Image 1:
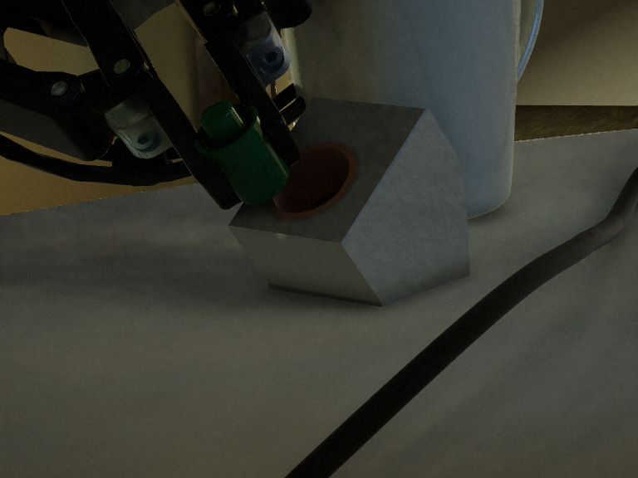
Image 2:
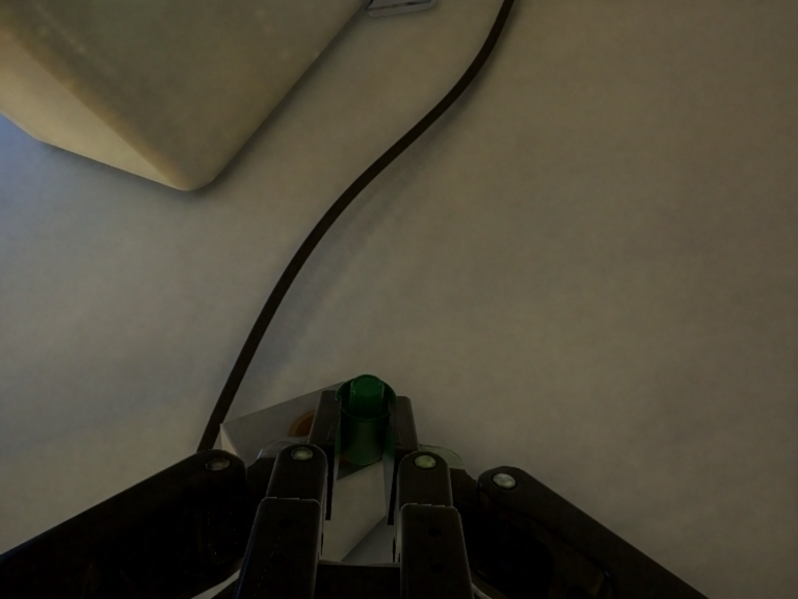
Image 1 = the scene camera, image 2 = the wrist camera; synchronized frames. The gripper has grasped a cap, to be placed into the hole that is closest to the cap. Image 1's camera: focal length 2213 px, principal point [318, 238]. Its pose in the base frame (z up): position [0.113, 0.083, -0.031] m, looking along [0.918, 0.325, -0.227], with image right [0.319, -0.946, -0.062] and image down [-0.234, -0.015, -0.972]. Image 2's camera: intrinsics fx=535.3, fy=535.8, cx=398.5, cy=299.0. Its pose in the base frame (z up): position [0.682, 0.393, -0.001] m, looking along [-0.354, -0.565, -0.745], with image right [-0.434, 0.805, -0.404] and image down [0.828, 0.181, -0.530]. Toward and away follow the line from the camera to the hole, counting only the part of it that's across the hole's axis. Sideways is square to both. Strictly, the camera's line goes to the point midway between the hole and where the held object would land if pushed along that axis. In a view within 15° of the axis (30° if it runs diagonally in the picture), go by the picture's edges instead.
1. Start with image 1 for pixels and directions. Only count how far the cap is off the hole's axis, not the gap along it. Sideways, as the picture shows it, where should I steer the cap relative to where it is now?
Further right

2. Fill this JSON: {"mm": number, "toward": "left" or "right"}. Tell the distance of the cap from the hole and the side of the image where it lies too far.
{"mm": 11, "toward": "left"}

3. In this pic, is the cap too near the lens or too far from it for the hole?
Too far

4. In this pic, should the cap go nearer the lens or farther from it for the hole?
Nearer

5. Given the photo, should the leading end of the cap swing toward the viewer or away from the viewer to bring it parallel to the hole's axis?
away

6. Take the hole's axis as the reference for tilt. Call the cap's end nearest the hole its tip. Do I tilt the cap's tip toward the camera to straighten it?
No.
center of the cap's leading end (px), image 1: [264, 184]
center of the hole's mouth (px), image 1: [310, 180]
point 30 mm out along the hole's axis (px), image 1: [260, 105]
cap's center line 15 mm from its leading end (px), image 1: [238, 145]
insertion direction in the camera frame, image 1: [0.44, 0.64, 0.63]
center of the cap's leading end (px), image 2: [361, 445]
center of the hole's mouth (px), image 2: [329, 435]
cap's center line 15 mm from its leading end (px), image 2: [364, 413]
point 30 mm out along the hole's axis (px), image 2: [333, 365]
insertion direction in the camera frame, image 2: [-0.11, 0.85, 0.51]
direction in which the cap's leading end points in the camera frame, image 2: [-0.10, 0.81, 0.57]
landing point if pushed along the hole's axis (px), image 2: [361, 451]
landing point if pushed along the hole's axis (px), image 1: [269, 191]

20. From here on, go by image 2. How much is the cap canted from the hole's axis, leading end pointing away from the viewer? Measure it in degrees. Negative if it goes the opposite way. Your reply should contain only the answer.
+4

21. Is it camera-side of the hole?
Yes.

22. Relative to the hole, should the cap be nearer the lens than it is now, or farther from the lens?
Farther

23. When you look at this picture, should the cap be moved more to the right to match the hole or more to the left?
left

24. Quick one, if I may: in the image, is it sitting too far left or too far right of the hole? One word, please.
right
